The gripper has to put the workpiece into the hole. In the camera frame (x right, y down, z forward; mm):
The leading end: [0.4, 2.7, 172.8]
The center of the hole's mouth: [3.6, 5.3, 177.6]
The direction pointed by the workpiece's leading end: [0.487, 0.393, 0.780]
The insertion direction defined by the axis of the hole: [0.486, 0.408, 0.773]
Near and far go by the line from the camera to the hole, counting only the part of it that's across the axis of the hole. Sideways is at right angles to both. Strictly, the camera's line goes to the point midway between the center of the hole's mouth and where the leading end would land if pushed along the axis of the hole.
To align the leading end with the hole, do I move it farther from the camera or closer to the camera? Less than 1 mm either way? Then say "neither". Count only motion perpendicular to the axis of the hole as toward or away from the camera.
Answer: neither

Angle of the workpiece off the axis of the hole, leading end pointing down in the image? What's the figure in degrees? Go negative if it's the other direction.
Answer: -0.7

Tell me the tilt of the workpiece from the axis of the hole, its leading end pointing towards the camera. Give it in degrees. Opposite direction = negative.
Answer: -0.6

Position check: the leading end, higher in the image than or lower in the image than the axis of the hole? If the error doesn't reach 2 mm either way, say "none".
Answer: none
